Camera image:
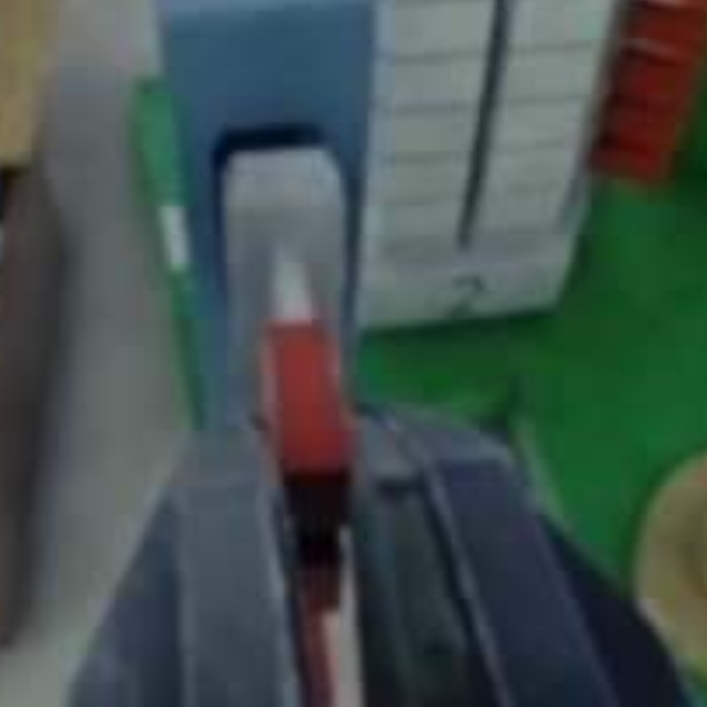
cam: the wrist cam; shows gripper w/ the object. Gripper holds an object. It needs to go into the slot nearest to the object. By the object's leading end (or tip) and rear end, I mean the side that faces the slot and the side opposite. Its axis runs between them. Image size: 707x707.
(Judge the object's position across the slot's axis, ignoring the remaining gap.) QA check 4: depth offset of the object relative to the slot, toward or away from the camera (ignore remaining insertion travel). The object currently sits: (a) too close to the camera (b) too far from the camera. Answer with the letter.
a
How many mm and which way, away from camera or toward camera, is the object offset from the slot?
2 mm toward the camera.
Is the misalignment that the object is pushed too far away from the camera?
No
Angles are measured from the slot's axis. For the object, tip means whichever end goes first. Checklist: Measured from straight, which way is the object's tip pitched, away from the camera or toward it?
The tip is pitched 14° away from the camera.
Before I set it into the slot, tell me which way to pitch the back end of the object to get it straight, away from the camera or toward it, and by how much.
Away from the camera by 14°
